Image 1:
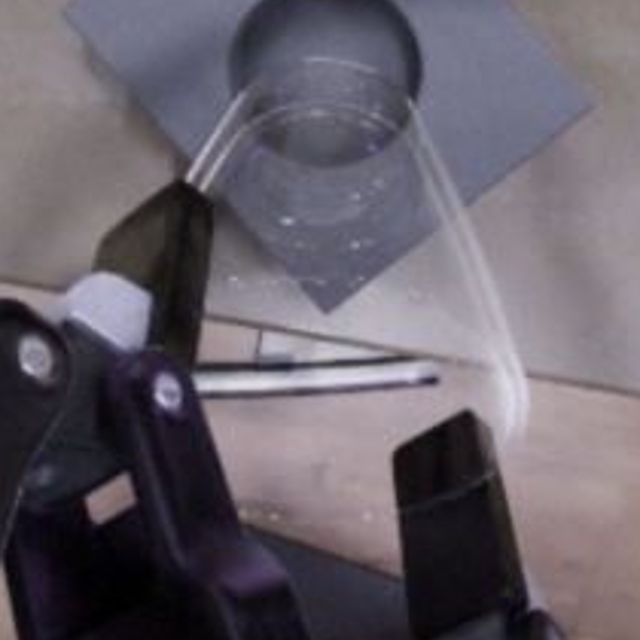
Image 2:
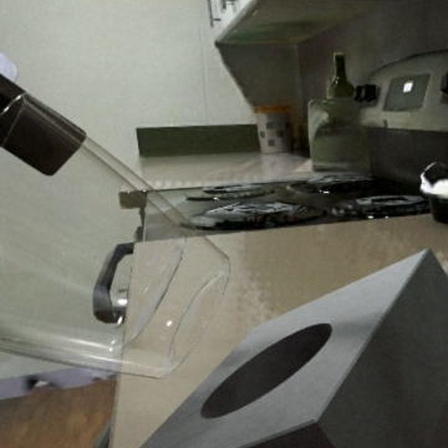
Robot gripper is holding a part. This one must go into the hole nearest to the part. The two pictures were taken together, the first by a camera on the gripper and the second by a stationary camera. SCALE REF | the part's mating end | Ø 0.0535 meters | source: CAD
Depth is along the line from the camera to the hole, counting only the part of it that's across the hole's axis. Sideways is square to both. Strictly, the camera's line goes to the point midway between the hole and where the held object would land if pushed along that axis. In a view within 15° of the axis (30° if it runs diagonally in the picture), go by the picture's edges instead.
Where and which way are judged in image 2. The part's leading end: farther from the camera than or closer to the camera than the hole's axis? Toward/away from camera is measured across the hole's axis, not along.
closer

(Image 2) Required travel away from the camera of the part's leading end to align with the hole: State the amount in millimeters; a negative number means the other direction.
+3.1

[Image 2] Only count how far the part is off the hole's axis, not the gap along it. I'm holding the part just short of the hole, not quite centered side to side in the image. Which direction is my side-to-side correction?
Rightward.

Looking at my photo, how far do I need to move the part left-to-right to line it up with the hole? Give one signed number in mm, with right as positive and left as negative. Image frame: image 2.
+9.1 mm

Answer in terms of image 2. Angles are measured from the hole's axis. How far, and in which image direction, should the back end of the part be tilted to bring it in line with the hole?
26.7° to the right

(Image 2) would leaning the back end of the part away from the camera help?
yes

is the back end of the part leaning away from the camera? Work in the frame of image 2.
no
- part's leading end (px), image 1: [322, 131]
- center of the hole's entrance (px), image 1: [324, 73]
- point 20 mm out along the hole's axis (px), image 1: [318, 86]
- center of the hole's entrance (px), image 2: [267, 368]
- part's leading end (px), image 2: [196, 318]
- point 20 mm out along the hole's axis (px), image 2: [235, 323]
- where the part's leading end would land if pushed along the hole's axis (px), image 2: [246, 385]
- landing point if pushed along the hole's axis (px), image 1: [331, 106]

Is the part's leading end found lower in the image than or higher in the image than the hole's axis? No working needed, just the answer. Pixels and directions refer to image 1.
lower

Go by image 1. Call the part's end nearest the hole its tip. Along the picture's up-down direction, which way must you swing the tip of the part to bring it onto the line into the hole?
Downward
